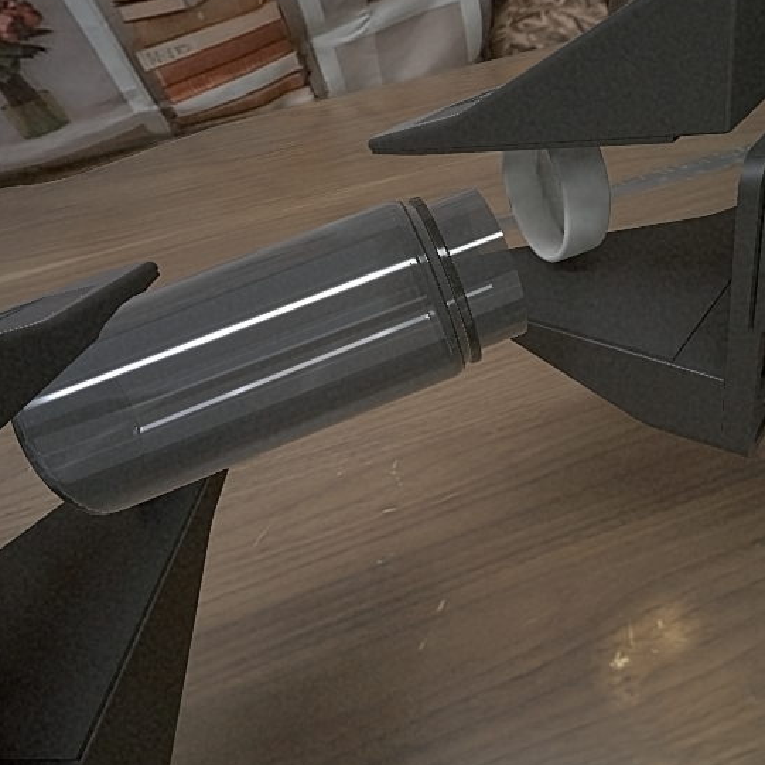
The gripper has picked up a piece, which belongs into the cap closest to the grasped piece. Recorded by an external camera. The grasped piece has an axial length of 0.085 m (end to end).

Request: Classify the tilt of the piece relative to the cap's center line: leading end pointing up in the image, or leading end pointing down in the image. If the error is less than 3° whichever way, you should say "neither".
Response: neither
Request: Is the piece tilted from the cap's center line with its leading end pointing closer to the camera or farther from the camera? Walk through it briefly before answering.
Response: Leading end at (496, 261)
50 mm back along its center line: (255, 355)
If it were straight, that would be at (247, 348)
The difference has a component of 4.0 px farther from the camera
At about 0.87 px/mm, that's 4.0 / 0.87 = 4.6 mm
Its back end leans asin(4.6 / 50) = 5° that way, so its leading end points closer to the camera
Final answer: Closer
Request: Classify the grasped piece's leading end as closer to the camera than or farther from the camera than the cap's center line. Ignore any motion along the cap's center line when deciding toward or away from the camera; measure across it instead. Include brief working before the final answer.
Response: Leading end at (496, 261), cap at (530, 191)
Gap along the axis ≈ 20.0 mm
Pushed straight in, it lands at (585, 230)
Its miss has a component of 41.7 px closer to the camera
Scale that way ≈ 1.83 px/mm
Offset = 41.7 / 1.83 = 22.8 mm
Final answer: Closer
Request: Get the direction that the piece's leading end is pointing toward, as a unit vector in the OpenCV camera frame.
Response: [0.93, -0.37, 0.07]
